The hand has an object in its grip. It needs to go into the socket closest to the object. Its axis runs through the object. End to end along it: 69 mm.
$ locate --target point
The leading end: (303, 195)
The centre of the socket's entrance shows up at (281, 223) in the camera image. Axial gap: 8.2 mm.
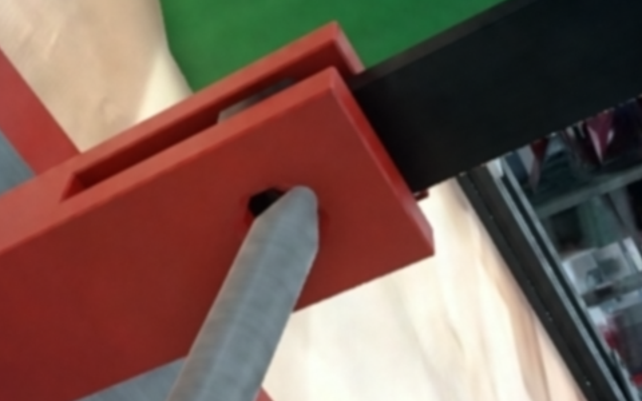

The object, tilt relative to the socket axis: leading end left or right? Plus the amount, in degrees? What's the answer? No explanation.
13° right
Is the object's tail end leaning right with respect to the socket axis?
no
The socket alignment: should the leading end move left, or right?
left
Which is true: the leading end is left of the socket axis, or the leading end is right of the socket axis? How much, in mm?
1.9 mm right
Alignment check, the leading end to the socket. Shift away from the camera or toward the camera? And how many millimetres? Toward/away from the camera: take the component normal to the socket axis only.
8.9 mm away
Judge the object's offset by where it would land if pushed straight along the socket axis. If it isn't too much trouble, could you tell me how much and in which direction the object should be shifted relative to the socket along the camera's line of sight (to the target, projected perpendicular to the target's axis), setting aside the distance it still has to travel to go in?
8.9 mm away from the camera
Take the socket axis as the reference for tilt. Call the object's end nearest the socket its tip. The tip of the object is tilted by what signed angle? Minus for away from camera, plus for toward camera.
+8°
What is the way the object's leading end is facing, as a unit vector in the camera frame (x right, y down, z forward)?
[0.34, -0.63, 0.70]
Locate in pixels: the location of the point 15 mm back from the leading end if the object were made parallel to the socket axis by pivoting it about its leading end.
(295, 298)
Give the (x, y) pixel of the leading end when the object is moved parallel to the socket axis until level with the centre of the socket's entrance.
(307, 150)
